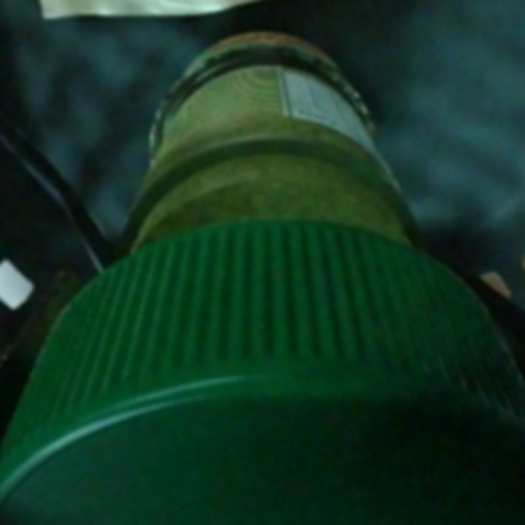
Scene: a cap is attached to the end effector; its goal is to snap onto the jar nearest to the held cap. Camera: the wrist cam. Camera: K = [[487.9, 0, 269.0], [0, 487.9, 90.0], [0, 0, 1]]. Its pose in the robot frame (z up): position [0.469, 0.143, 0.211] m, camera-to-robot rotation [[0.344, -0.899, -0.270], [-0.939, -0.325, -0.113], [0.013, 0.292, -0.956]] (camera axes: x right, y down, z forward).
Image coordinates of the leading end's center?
[273, 401]

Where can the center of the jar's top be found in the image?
[273, 321]

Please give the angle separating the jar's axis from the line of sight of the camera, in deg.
42.3°

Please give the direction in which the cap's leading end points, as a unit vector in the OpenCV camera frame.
[-0.02, -0.39, 0.92]

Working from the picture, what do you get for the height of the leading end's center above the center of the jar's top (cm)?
2.07 cm

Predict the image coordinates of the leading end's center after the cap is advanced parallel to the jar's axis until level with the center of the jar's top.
[271, 301]

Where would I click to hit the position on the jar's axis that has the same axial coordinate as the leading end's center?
[276, 425]

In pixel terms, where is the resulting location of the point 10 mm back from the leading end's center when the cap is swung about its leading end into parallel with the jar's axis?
[275, 473]

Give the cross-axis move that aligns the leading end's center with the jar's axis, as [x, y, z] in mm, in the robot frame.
[-4.1, -1.9, 0.0]

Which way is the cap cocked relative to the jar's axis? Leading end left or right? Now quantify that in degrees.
Left, 0.4°

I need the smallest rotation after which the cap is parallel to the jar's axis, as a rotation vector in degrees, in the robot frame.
[-3, 6, 0]

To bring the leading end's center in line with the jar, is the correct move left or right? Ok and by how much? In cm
Right, 0.03 cm

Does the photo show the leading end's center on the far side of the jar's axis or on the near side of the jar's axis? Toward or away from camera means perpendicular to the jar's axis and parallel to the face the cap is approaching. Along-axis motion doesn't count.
Near side

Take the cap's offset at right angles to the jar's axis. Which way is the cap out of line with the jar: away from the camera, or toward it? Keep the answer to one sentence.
It is out of line toward the camera.

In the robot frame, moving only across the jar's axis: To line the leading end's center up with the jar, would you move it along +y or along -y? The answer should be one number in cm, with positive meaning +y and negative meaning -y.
-0.19

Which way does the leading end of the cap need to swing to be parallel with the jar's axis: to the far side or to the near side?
Far side

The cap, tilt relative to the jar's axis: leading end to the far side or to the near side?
Near side

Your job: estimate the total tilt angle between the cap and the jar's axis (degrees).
6.2°
